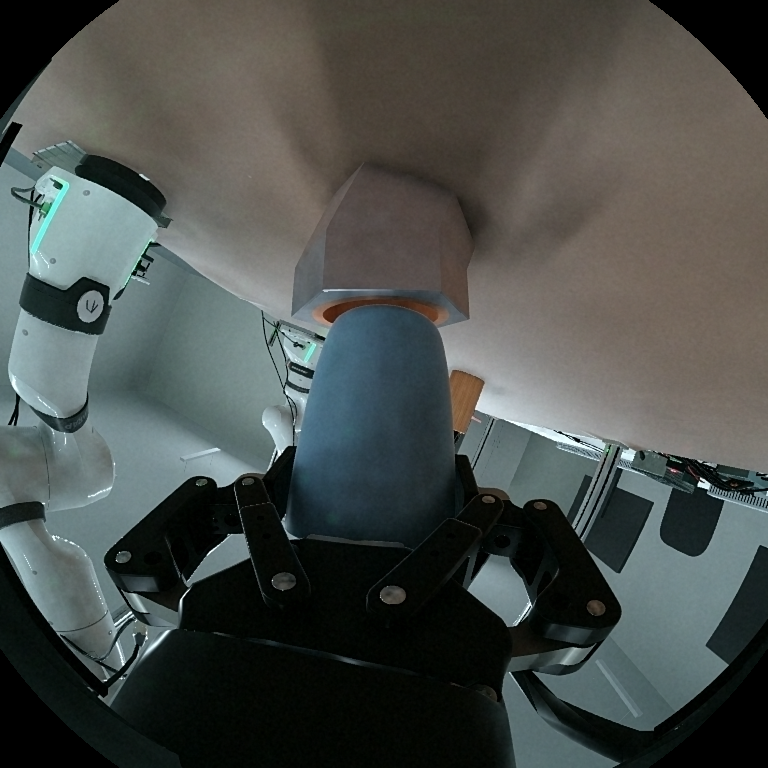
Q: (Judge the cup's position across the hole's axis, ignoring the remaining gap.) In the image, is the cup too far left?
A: No

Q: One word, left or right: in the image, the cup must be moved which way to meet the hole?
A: left

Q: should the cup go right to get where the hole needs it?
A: no

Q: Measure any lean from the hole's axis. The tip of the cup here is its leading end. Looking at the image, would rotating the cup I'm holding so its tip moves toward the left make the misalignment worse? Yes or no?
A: No

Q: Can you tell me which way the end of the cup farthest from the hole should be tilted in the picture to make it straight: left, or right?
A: Right

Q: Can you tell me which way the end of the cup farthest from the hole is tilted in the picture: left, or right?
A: Left

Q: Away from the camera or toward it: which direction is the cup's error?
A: Toward the camera.

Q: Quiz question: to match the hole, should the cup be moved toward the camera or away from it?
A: Away from it

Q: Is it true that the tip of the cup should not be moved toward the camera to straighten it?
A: No
